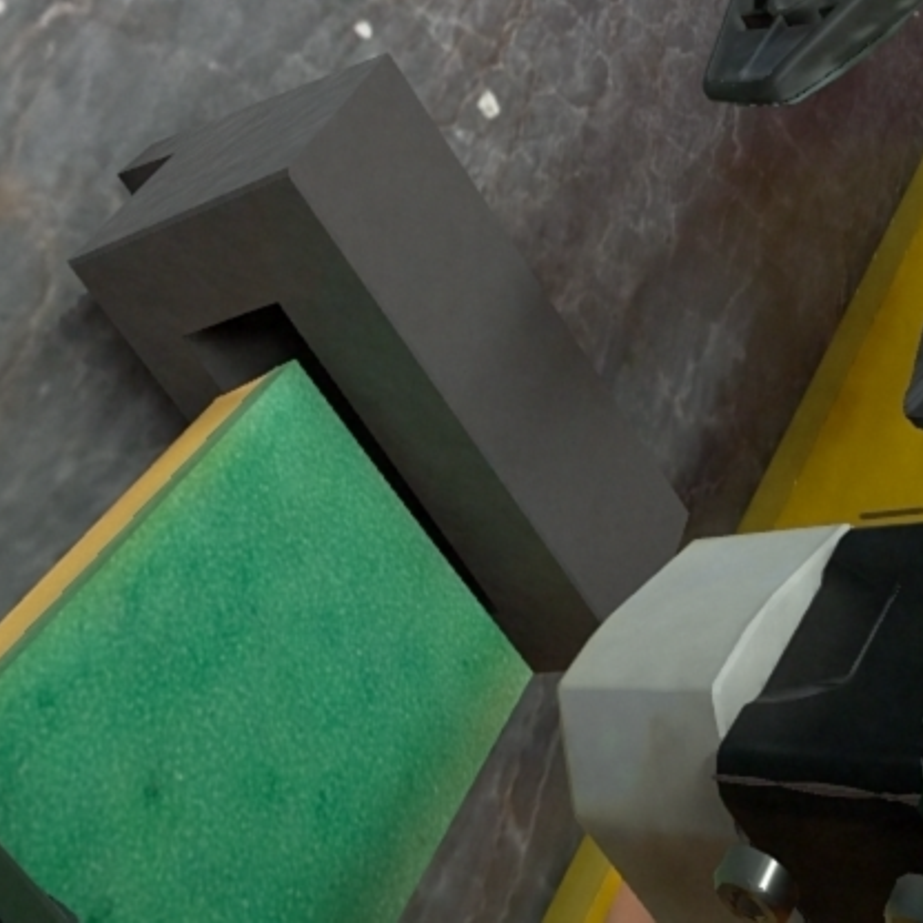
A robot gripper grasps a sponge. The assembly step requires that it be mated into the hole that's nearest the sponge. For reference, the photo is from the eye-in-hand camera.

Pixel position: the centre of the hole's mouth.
(342, 474)
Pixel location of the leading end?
(374, 531)
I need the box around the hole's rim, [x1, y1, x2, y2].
[180, 301, 502, 624]
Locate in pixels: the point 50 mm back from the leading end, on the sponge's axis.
(209, 757)
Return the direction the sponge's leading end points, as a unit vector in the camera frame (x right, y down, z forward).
[0.50, -0.49, 0.71]
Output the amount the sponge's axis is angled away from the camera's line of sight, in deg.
54 deg
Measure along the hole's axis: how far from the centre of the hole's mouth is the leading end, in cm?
0.47 cm
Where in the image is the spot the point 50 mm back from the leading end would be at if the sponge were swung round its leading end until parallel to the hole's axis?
(234, 776)
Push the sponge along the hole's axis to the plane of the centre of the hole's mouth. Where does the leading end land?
(385, 511)
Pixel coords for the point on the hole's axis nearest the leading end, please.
(330, 493)
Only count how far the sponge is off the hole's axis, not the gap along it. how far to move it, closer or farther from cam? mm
closer, 2.4 mm
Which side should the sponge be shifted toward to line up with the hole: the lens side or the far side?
the lens side
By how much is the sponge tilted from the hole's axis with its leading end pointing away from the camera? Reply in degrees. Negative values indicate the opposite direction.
0
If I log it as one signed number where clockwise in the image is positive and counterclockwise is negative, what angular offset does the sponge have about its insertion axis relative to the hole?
-7°
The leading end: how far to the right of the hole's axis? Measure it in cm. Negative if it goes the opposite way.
0.97
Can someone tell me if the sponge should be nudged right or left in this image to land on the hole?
It should be nudged left.
